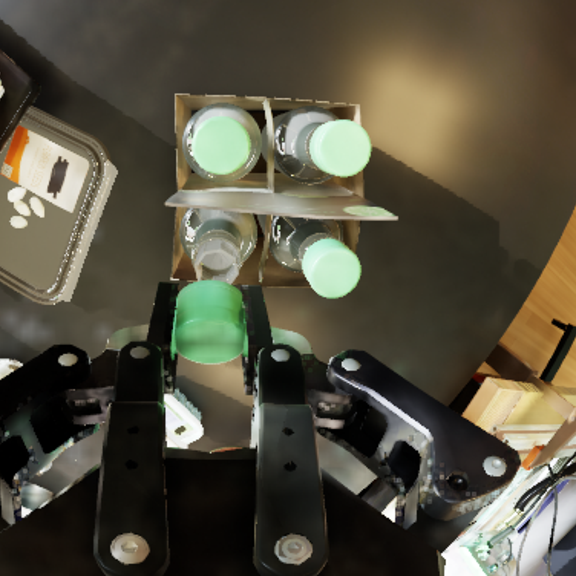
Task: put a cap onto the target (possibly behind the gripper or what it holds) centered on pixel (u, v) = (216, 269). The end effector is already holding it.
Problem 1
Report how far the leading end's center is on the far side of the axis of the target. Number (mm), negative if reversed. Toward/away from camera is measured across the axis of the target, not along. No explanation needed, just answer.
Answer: 0.0
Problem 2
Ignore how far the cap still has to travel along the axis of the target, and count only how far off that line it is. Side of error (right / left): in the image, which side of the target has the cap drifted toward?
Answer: Left
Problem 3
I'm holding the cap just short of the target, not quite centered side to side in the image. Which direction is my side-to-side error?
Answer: Leftward.
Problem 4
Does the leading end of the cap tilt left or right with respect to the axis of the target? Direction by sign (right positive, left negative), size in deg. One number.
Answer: -2
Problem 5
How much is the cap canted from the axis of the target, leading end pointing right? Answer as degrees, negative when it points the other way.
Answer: -2
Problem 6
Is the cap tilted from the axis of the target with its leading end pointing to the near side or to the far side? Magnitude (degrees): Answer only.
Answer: near side, 22°
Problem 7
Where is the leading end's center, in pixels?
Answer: [210, 304]
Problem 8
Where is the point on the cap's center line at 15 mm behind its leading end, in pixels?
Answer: [209, 336]
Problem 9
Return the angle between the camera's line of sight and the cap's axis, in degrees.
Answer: 47°
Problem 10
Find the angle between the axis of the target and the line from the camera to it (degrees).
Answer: 20°
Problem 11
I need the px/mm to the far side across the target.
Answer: 2.1
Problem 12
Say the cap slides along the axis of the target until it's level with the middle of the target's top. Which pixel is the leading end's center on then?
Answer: [213, 269]
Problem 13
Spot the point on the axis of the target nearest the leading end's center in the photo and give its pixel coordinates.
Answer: [214, 304]
